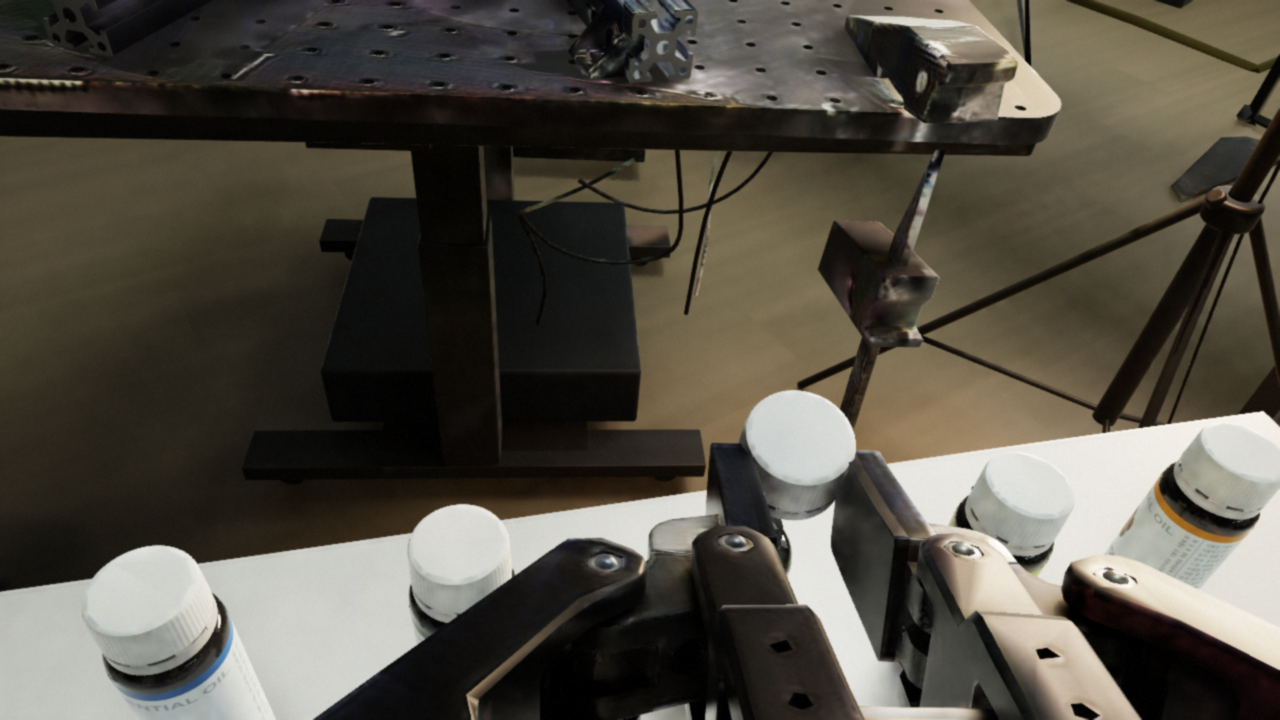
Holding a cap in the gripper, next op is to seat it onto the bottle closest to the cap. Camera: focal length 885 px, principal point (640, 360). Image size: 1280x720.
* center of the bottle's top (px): (748, 524)
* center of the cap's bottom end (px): (787, 471)
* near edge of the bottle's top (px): (740, 552)
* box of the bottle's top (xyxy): [713, 496, 782, 554]
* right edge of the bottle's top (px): (783, 534)
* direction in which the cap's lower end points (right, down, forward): [-0.04, 0.57, 0.82]
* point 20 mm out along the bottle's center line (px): (762, 467)
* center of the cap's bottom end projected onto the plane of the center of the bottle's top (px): (761, 561)
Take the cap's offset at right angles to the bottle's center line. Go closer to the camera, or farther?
Farther.
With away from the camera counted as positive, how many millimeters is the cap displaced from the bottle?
-8.9 mm
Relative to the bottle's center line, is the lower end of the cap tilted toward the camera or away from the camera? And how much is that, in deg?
12° away
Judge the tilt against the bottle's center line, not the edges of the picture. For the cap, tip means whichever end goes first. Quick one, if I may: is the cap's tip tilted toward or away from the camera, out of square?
Away
